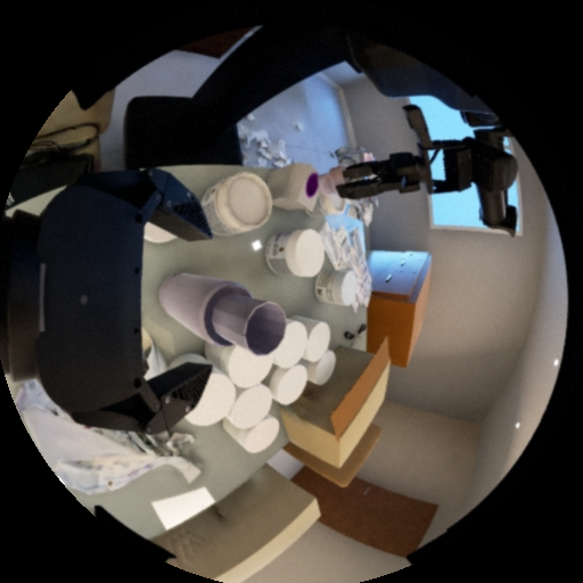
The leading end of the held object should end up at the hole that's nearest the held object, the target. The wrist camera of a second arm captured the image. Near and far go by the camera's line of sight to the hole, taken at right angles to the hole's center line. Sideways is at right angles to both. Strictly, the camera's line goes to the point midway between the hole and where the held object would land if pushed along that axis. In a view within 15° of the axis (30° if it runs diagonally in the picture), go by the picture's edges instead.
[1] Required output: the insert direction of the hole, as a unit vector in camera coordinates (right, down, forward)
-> [-0.83, -0.42, 0.38]
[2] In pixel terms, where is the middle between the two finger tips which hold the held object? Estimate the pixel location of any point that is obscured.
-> [336, 184]
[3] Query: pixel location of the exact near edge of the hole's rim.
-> [307, 184]
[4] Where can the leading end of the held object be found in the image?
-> [321, 185]
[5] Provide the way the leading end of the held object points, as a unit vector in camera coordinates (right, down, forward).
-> [-0.85, 0.04, 0.52]
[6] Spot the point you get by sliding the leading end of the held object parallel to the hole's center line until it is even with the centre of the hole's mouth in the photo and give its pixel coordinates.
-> [313, 183]
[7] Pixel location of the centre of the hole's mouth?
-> [312, 185]
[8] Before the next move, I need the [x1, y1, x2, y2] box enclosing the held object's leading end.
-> [317, 175, 325, 195]
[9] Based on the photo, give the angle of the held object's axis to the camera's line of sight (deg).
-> 72 degrees
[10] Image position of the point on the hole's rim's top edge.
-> [314, 174]
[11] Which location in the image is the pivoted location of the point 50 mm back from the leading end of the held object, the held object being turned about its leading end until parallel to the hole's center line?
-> [343, 191]
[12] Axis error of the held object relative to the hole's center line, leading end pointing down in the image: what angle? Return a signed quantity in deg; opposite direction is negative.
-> 28
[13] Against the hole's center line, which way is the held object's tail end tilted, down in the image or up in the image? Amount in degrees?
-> up, 28 degrees
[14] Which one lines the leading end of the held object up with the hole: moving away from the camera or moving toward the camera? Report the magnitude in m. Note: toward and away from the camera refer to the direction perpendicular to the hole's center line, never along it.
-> Can't tell exactly from this view: somewhere between 0.0180 m toward and 0.0050 m away. I'd look again from closer, or from another side.
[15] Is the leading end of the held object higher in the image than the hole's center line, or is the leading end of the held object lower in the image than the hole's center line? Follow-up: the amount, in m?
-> Hard to tell from this view: probably between 0.0070 m higher and 0.0040 m lower. A closer look or another angle would help.
